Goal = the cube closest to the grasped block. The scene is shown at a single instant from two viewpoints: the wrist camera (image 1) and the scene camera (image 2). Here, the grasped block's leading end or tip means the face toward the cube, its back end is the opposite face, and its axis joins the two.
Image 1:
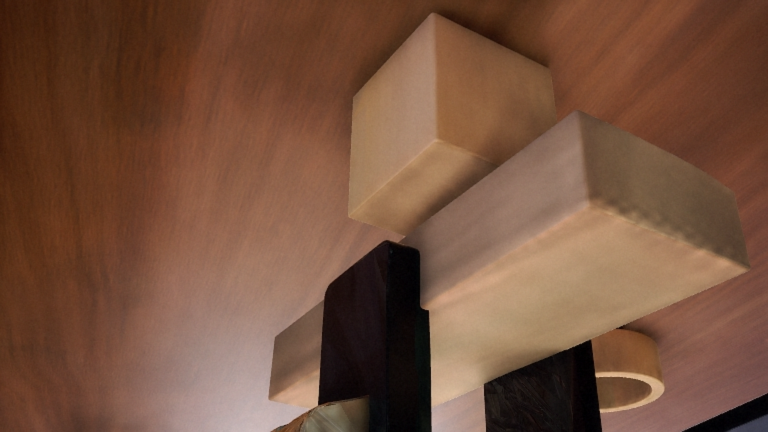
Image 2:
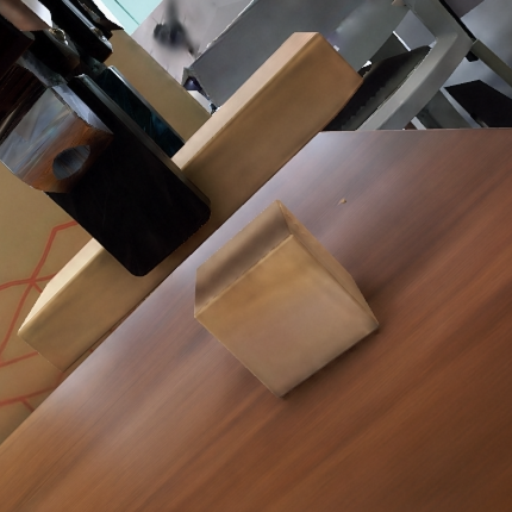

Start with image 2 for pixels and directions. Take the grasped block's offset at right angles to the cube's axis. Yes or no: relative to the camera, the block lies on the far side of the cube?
No
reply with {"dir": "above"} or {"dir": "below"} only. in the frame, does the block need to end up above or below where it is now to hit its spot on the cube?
{"dir": "above"}
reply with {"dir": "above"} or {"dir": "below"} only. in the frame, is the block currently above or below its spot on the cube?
{"dir": "below"}
